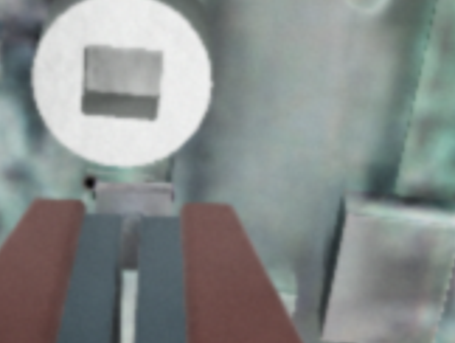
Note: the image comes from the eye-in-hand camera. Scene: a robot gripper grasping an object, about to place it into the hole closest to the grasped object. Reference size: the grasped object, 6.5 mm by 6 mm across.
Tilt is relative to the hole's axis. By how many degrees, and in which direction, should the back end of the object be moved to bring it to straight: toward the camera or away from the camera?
10°, away from the camera
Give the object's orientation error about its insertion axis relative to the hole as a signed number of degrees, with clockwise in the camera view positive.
-4°
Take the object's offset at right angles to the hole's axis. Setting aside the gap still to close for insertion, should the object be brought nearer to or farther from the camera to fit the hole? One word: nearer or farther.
nearer
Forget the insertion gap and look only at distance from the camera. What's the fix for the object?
Move it toward the camera.
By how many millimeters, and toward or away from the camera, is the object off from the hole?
3.1 mm away from the camera.
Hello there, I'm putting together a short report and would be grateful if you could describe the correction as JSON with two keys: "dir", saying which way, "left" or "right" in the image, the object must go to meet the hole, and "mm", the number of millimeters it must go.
{"dir": "left", "mm": 2.5}
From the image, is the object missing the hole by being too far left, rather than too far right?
No
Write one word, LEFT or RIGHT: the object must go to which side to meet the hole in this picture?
LEFT
